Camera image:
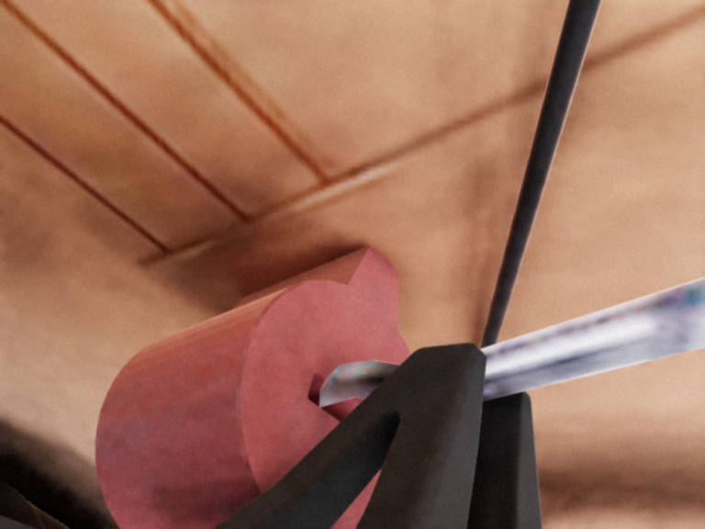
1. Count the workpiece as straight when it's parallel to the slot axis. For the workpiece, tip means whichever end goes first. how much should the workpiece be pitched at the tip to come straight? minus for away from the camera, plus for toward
+8°
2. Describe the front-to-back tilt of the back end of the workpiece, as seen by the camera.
Leaning toward the camera
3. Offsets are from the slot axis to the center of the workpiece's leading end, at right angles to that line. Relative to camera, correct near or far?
Far
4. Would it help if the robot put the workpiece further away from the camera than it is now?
Yes
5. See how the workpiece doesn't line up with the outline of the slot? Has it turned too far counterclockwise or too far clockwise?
clockwise
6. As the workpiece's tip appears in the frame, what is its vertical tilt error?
Tip tilted down
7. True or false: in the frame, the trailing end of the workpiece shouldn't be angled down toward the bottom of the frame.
False
